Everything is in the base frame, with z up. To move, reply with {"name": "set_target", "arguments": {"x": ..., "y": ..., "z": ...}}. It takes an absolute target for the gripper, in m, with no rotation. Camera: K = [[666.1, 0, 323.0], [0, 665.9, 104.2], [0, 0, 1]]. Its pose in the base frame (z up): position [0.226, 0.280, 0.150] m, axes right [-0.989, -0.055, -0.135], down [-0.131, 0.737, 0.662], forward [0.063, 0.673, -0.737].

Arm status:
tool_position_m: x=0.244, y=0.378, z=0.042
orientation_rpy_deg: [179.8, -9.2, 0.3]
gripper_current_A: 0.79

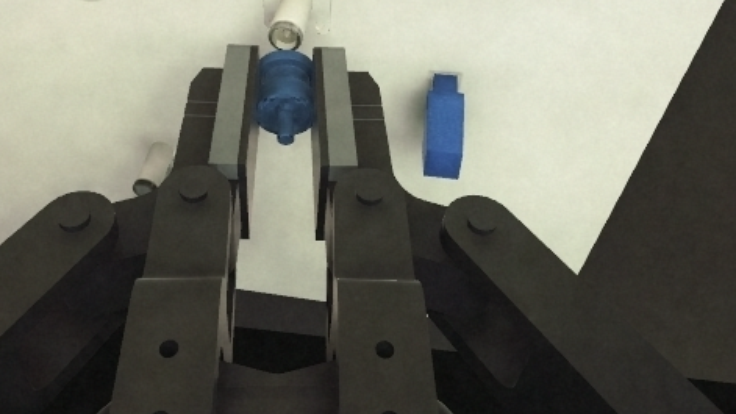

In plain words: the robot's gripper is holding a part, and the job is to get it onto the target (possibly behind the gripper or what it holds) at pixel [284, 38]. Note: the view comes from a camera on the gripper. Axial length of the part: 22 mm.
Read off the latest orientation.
[179.8, -9.2, 0.3]

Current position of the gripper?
x=0.244, y=0.378, z=0.042
